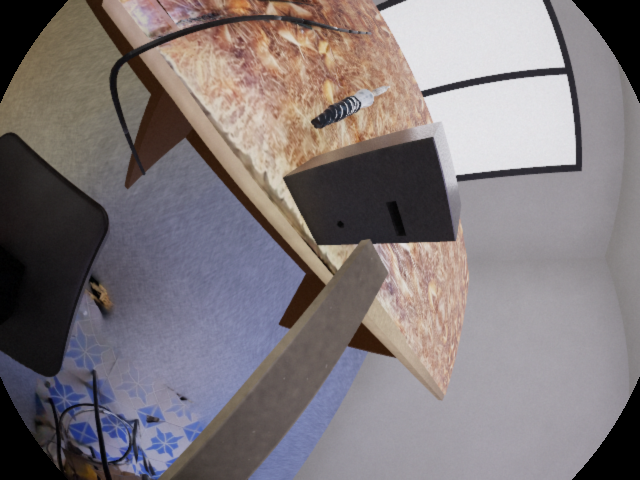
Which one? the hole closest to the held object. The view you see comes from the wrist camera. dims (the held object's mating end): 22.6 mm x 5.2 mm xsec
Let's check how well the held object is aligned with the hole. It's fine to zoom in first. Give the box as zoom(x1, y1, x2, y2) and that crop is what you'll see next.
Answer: zoom(200, 130, 500, 430)
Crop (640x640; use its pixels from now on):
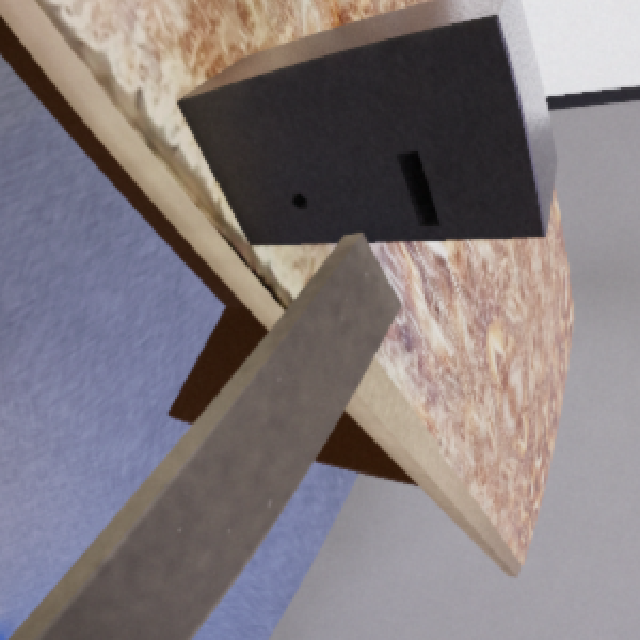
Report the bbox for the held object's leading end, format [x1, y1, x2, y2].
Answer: [343, 232, 401, 305]
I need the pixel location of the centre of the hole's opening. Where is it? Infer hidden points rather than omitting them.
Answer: (419, 190)
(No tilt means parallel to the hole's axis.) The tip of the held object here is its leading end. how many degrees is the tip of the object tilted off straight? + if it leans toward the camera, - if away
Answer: +2°
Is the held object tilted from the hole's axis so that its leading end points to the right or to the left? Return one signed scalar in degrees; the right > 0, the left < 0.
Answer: 1
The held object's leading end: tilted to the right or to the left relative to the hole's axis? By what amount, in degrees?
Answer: Right, 1°
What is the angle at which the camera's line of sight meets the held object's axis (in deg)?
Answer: 50°
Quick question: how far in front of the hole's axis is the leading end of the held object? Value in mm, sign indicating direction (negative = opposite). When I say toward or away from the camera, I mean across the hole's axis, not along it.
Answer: -0.1
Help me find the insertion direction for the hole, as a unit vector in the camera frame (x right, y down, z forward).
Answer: [0.52, -0.59, 0.62]
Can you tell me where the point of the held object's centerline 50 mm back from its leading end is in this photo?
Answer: (254, 452)
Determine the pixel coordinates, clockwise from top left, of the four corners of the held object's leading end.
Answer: (343, 235), (362, 232), (401, 305), (383, 305)
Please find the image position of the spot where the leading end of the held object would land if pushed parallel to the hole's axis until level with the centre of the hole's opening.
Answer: (418, 190)
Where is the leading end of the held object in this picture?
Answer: (374, 271)
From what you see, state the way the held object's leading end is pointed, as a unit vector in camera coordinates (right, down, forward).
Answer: [0.54, -0.60, 0.58]
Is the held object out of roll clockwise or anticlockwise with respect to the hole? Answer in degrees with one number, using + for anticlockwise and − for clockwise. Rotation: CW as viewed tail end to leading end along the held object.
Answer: 8
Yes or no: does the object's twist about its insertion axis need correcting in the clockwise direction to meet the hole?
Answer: Yes
